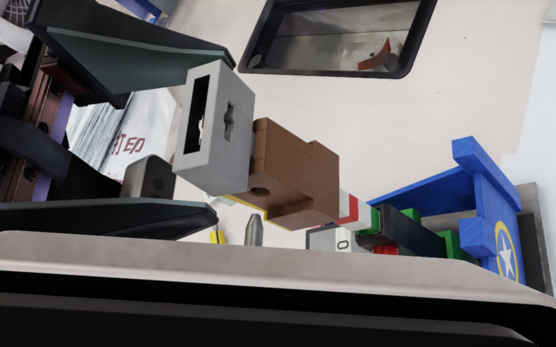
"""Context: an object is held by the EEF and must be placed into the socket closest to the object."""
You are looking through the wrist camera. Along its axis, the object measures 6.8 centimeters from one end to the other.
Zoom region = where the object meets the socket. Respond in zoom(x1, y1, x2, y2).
zoom(200, 170, 300, 270)
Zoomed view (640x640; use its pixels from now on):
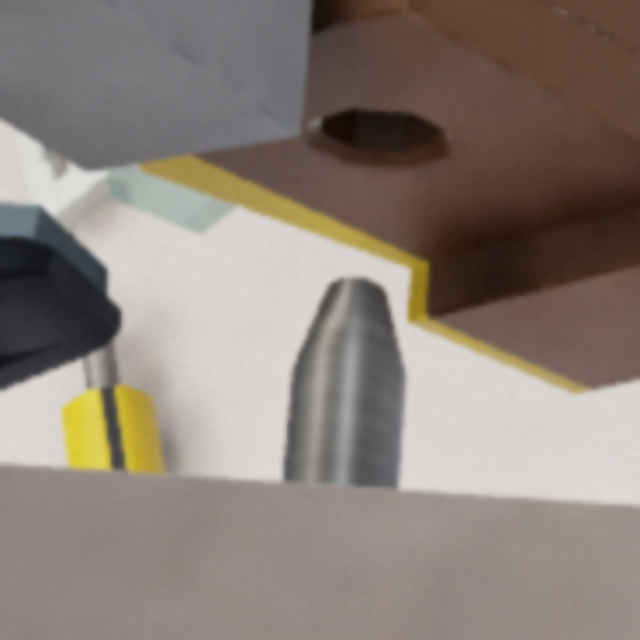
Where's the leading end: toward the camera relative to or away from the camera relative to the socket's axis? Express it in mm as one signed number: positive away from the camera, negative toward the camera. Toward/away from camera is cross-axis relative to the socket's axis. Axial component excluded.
0.1
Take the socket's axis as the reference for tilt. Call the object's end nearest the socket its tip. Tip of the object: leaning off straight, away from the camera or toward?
Away
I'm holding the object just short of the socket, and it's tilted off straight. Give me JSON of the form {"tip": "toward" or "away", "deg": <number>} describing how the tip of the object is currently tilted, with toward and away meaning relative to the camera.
{"tip": "away", "deg": 8}
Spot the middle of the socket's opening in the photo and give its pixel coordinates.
(378, 138)
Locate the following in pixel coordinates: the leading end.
(356, 288)
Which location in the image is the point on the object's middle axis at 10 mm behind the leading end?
(344, 435)
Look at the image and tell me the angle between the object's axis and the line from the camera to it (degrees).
62
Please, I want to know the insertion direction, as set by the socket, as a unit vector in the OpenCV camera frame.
[0.05, -0.90, 0.43]
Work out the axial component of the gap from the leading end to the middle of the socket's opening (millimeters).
10.1
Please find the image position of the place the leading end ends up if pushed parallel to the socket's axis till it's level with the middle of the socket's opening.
(367, 137)
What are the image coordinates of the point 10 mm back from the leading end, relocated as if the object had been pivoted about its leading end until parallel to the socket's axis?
(345, 444)
